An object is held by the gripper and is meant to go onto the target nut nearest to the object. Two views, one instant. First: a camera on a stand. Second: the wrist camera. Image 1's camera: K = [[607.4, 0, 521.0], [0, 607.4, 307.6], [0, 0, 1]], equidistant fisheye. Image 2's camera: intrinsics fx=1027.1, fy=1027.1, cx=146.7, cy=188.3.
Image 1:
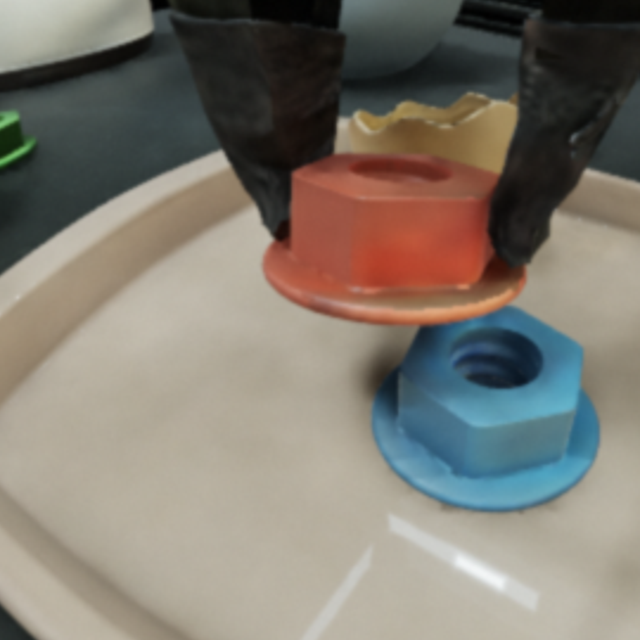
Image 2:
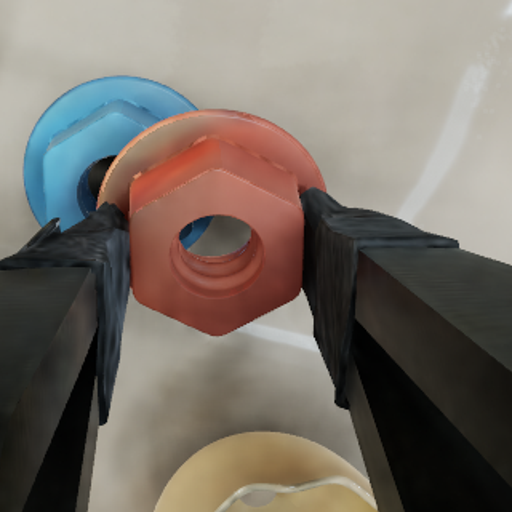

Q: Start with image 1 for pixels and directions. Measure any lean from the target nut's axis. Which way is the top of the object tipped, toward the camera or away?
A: away

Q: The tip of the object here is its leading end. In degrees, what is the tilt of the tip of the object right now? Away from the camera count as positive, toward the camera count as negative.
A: -10°

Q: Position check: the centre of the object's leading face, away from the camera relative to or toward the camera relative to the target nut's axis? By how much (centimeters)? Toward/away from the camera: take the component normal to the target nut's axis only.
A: 0.3 cm away

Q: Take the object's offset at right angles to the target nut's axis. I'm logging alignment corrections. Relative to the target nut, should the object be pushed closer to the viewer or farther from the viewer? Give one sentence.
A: It should be pushed closer to the viewer.

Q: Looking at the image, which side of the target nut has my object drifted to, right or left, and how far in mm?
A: Left, 15 mm

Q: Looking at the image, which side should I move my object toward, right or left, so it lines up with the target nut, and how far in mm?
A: Right, 15 mm

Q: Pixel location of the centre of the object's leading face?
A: [394, 269]

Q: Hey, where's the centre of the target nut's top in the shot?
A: [496, 355]

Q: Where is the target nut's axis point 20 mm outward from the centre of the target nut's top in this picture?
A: [516, 225]

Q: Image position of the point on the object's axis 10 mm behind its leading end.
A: [399, 194]

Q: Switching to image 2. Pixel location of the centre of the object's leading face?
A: [212, 213]

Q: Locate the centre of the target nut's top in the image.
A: [117, 194]

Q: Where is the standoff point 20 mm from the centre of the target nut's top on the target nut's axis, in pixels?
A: [106, 234]

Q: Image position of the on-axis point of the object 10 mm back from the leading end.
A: [215, 246]

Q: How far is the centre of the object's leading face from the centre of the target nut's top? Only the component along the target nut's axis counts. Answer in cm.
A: 1.0 cm

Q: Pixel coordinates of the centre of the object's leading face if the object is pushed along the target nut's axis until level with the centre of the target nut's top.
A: [211, 194]

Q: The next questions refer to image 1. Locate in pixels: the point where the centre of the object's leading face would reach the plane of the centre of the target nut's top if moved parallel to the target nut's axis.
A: [392, 331]

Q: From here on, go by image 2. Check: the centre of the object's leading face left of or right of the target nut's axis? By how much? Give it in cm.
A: 1.5 cm right
